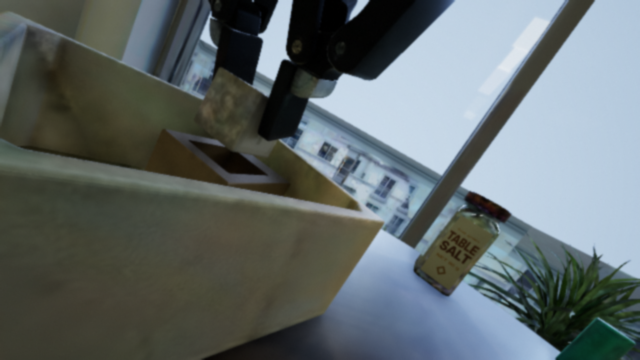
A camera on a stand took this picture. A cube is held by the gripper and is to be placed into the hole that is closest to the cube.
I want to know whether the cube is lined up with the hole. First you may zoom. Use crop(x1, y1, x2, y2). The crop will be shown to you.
crop(120, 70, 300, 250)
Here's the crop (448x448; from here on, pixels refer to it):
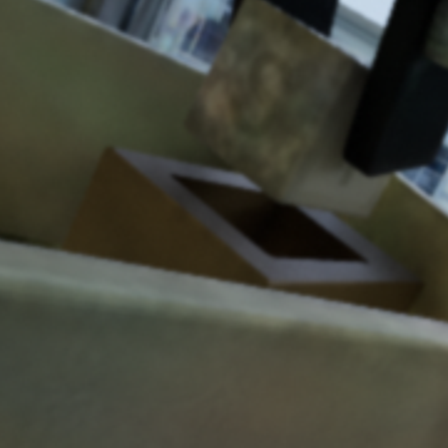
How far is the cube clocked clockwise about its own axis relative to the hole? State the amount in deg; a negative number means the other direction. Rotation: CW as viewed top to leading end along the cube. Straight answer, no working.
-0.7
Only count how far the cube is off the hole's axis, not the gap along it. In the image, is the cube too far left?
Yes
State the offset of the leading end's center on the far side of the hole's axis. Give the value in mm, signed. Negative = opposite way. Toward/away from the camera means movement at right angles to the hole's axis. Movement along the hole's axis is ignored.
2
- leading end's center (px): (279, 176)
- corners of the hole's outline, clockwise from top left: (167, 173), (280, 194), (370, 263), (270, 257)
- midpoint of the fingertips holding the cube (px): (326, 124)
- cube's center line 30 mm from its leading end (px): (346, 51)
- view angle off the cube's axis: 76.9 deg
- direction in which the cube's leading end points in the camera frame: [-0.53, 0.83, 0.19]
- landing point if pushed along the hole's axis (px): (262, 211)
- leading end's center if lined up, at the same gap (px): (294, 186)
